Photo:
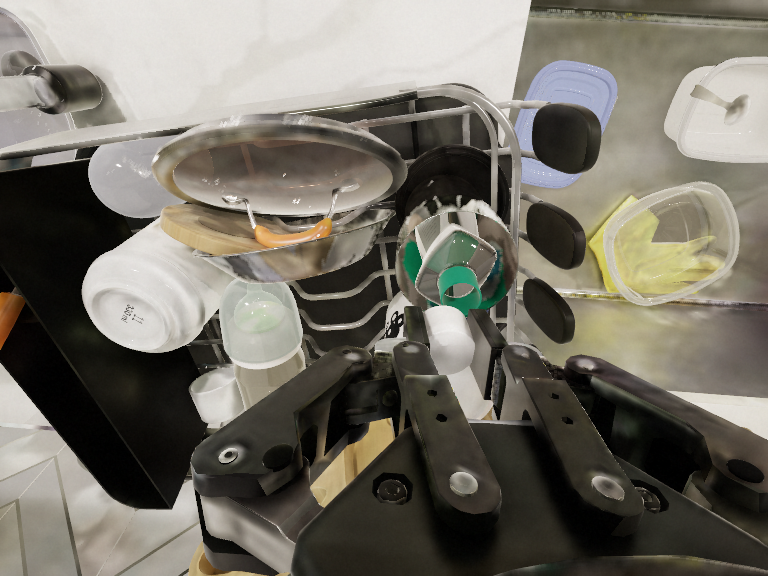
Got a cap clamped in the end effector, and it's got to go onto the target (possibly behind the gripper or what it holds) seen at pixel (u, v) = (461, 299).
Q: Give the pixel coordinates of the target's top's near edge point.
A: [458, 281]
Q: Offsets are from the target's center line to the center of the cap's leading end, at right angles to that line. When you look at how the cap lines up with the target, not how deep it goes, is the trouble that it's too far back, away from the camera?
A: No
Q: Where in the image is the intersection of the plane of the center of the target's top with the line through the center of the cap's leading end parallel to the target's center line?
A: [437, 298]
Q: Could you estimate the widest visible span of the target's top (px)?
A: 42 px
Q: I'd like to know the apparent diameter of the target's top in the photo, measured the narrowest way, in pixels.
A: 34 px
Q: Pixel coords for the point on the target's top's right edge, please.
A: [481, 296]
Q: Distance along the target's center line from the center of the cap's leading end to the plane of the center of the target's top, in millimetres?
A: 25 mm
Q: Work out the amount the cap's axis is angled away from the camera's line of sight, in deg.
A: 36.4°
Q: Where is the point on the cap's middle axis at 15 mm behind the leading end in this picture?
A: [446, 349]
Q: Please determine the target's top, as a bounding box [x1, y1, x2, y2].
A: [440, 281, 481, 316]
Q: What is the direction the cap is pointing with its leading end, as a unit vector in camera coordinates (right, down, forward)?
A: [-0.02, -0.49, 0.87]
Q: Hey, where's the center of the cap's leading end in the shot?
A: [440, 327]
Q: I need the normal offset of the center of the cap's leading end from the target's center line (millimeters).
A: 12 mm
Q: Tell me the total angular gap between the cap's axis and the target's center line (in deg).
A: 4.8°
